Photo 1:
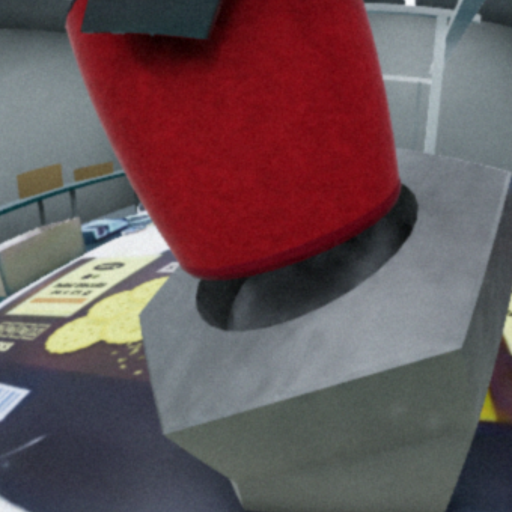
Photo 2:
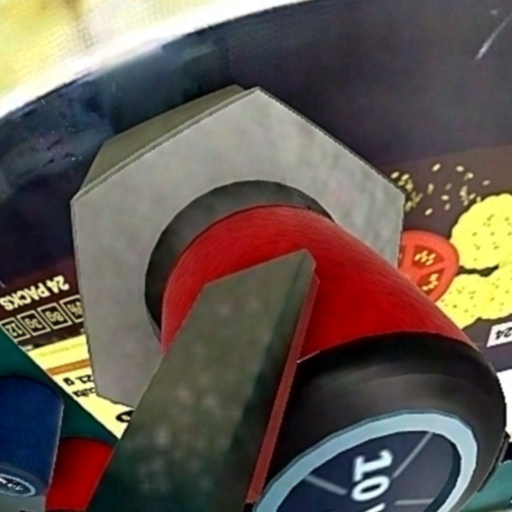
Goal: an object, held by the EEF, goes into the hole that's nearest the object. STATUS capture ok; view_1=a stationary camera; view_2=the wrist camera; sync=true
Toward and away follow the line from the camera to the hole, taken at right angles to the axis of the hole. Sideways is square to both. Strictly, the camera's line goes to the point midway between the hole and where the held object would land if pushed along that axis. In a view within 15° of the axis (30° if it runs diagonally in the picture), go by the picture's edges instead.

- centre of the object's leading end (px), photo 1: (286, 213)
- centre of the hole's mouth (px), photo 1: (296, 238)
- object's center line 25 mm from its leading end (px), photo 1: (260, 143)
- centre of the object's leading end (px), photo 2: (268, 305)
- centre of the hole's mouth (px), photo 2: (254, 288)
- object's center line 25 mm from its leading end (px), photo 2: (287, 342)
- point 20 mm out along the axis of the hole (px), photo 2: (271, 307)
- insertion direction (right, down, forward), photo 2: [-0.35, -0.42, 0.84]
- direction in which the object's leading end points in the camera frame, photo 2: [-0.27, -0.53, 0.80]
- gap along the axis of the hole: 7.2 mm
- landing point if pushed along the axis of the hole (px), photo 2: (261, 298)
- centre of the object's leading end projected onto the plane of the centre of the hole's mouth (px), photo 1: (296, 231)

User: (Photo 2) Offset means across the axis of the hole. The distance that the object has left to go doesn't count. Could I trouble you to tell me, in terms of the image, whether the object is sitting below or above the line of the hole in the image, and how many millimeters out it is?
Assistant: Below, 4.3 mm

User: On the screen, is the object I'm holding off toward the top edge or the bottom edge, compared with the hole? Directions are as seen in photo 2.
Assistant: bottom

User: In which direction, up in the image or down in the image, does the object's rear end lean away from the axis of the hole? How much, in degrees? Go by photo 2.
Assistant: 7° down

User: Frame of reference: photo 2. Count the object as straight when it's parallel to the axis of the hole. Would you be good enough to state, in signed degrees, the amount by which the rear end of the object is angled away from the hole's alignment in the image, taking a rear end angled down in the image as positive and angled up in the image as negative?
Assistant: +7°

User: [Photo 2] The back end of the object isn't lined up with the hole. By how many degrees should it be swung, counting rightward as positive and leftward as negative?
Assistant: +4°

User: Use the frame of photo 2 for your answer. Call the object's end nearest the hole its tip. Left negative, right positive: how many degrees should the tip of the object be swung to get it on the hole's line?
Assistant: -4°

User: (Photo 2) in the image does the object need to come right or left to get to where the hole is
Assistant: left
